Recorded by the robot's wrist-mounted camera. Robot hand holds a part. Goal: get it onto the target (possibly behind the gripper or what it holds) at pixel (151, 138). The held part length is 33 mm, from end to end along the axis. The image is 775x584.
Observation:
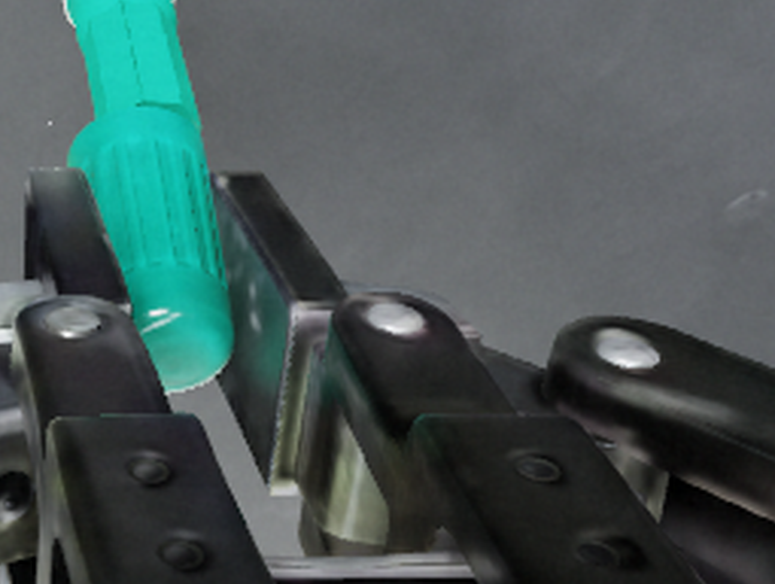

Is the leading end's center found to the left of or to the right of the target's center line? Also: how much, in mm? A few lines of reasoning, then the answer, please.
Leading end at (134, 156), target at (151, 138)
Gap along the axis ≈ 4.5 mm
Pushed straight on, it lands at (129, 133)
Its miss has a component of 20.9 px left
Scale that way ≈ 7.84 px/mm
Offset = 20.9 / 7.84 = 2.7 mm
Answer: 2.7 mm left
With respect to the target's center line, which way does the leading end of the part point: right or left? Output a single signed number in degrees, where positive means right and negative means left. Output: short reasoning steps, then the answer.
Leading end at (134, 156)
30 mm back along its center line: (165, 341)
If it were straight, that would be at (171, 338)
The difference has a component of 6.7 px left
At about 9.17 px/mm, that's 6.7 / 9.17 = 0.7 mm
Its back end leans asin(0.7 / 30) = 1° that way, so its leading end points right
Answer: 1
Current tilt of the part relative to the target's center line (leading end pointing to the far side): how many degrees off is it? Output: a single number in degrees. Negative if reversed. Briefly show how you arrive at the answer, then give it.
Leading end at (134, 156)
30 mm back along its center line: (165, 341)
If it were straight, that would be at (171, 338)
The difference has a component of 1.7 px to the far side
At about 5.82 px/mm, that's 1.7 / 5.82 = 0.3 mm
Its back end leans asin(0.3 / 30) = 1° that way, so its leading end points to the near side
Answer: -1
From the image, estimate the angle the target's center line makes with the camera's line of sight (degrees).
42
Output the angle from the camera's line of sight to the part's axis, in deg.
44
